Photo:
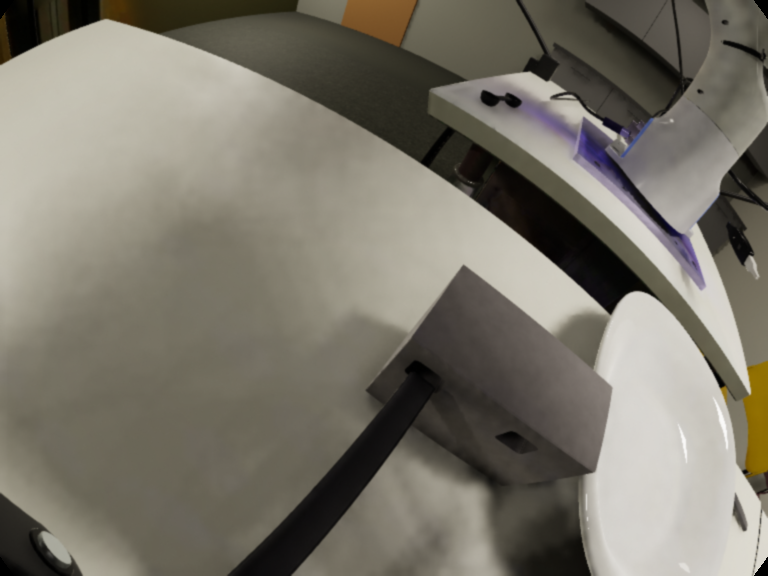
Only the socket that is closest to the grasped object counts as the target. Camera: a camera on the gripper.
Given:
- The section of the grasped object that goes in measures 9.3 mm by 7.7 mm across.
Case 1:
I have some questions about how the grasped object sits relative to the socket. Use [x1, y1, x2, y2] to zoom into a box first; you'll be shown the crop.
[350, 320, 540, 510]
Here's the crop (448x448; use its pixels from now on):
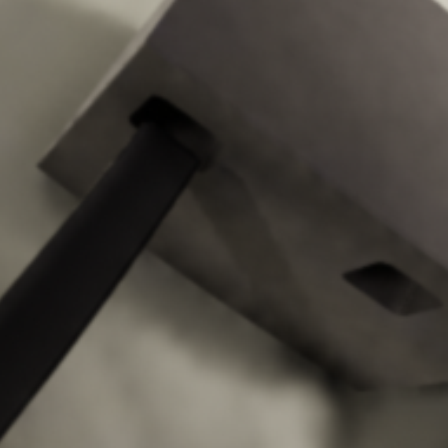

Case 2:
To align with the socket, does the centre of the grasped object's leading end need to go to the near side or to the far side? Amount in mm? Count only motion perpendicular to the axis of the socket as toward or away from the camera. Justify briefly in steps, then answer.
Leading end at [168, 147], socket at [178, 135]
Gap along the axis ≈ 3.3 mm
Pushed straight in, it lands at [181, 128]
Its miss has a component of 7.4 px to the near side
Scale that way ≈ 3.85 px/mm
Offset = 7.4 / 3.85 = 1.9 mm
Answer: 1.9 mm to the far side

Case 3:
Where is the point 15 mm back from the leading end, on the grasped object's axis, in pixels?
[98, 241]

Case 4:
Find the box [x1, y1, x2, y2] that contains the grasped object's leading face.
[132, 115, 207, 177]

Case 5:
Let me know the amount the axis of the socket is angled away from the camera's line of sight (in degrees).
61

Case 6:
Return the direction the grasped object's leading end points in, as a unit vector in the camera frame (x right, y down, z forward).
[0.58, -0.58, 0.57]

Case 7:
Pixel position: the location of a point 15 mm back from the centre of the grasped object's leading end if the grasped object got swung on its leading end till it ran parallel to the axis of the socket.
[103, 243]

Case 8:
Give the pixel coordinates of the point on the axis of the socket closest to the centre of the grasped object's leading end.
[166, 154]
